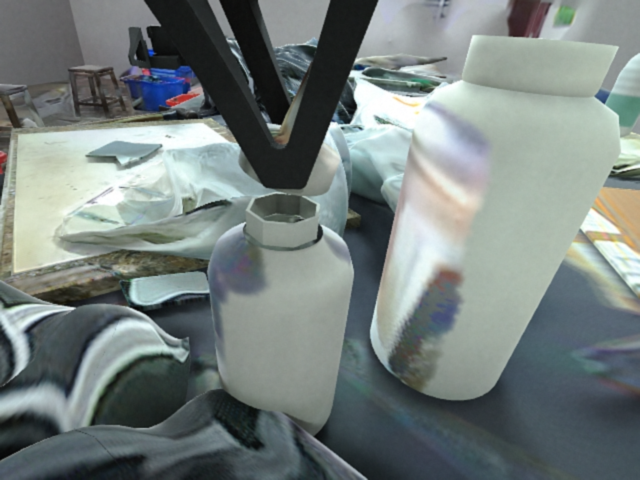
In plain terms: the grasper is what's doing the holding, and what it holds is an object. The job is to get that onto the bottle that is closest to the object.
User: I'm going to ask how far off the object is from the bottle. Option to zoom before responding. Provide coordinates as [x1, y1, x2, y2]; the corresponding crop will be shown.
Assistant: [210, 140, 340, 270]
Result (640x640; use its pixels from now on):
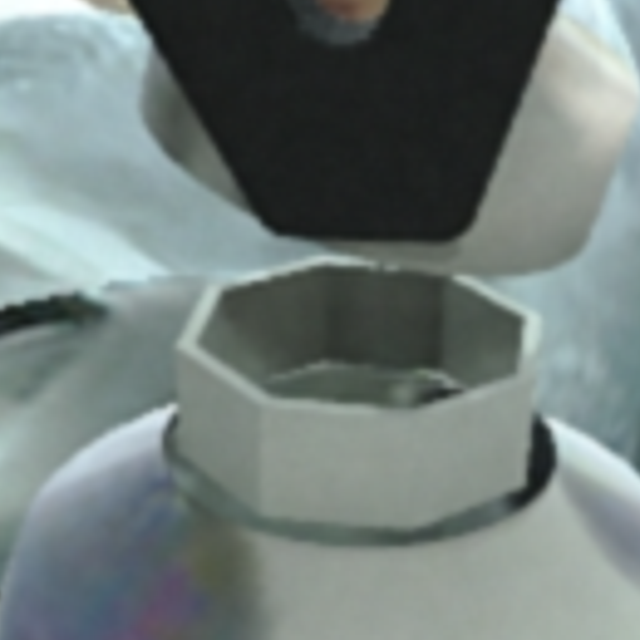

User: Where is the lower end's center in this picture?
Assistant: [370, 166]

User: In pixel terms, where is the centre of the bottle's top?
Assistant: [364, 329]

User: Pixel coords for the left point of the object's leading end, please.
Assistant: [138, 101]

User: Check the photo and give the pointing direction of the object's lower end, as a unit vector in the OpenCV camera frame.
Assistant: [-0.32, 0.80, 0.51]

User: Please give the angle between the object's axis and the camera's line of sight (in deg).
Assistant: 68

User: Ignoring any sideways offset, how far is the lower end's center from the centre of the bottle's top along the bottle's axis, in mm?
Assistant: 14.3 mm

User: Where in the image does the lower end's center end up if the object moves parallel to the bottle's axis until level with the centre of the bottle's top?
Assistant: [366, 326]

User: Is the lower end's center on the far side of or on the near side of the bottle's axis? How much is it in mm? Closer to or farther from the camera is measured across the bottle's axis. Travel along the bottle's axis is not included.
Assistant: 0.5 mm to the far side

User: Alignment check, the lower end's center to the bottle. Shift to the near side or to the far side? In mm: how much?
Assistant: 0.5 mm to the near side

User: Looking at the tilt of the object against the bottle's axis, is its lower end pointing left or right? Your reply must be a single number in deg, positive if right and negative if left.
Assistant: -14

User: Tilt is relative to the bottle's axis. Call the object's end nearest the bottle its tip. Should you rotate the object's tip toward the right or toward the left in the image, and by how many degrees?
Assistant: Toward the right, 14°

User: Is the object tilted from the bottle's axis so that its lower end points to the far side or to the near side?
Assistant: far side

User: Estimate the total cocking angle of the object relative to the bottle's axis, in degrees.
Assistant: 14

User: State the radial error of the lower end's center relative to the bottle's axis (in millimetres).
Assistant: 0.5
